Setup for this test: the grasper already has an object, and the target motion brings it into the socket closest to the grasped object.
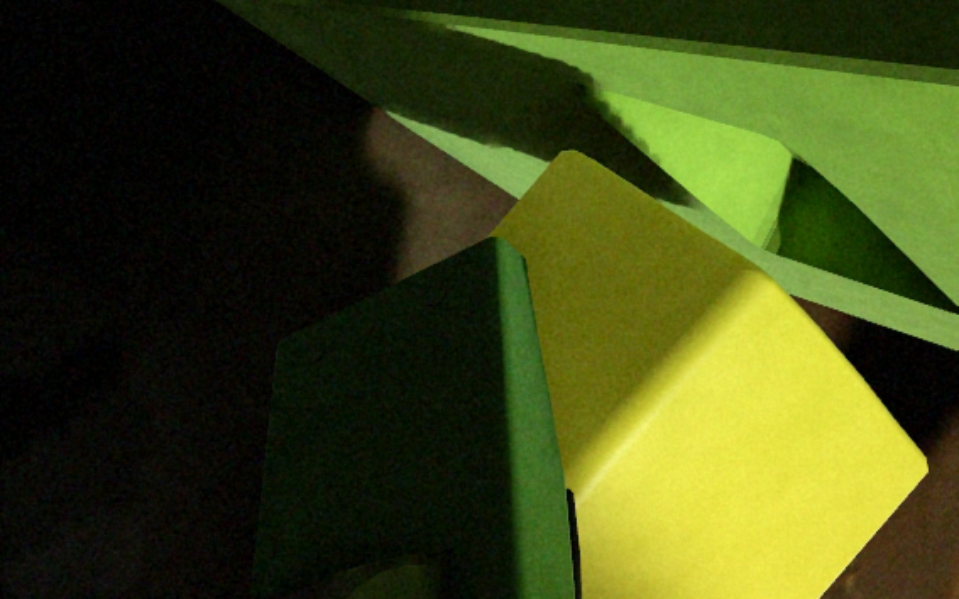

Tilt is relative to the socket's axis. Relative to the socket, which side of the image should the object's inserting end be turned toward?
Left
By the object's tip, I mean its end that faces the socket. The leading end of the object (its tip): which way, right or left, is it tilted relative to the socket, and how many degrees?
Right, 12°
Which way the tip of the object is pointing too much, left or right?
It points too much to the right.
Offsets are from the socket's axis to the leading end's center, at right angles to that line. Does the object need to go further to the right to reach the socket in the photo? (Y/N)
N
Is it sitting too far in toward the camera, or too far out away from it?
Too far in toward the camera
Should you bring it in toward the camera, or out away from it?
Out away from it
